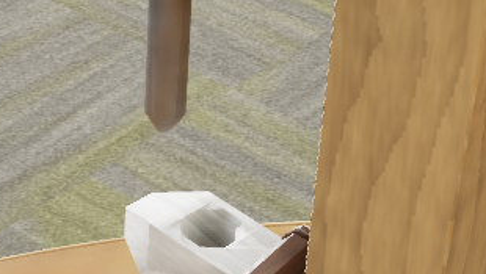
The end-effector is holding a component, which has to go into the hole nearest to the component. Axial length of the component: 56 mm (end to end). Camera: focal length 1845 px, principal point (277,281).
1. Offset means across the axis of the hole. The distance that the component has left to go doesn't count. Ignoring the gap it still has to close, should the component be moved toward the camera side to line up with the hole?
Yes
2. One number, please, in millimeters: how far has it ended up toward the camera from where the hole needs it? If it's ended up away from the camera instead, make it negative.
-3.7 mm
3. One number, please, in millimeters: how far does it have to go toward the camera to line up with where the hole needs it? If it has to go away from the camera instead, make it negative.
+3.7 mm
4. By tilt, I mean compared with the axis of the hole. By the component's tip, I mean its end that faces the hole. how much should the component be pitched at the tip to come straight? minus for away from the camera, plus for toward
+4°
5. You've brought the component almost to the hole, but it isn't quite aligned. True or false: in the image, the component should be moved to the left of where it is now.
False
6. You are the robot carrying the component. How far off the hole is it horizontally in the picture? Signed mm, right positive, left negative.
-8.0 mm
